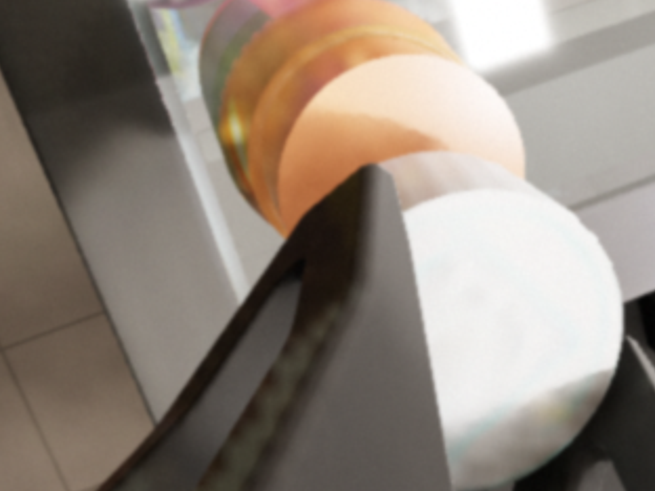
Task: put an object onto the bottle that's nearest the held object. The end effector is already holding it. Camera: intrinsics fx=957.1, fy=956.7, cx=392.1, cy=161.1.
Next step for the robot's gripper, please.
Move the object 0.6 mm right and 12.5 mm up in the image. Then guide it straight on.
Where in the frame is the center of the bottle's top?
[405, 181]
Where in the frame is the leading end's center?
[425, 291]
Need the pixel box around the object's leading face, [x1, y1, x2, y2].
[280, 149, 560, 424]
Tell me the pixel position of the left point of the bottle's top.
[276, 190]
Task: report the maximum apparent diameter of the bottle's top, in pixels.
256 px
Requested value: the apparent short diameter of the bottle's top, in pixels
235 px
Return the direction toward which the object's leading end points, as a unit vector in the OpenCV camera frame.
[-0.26, -0.25, 0.93]
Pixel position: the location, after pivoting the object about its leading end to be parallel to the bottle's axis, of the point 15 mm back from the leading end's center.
[459, 335]
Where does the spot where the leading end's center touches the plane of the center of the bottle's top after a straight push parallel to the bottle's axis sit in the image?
[401, 259]
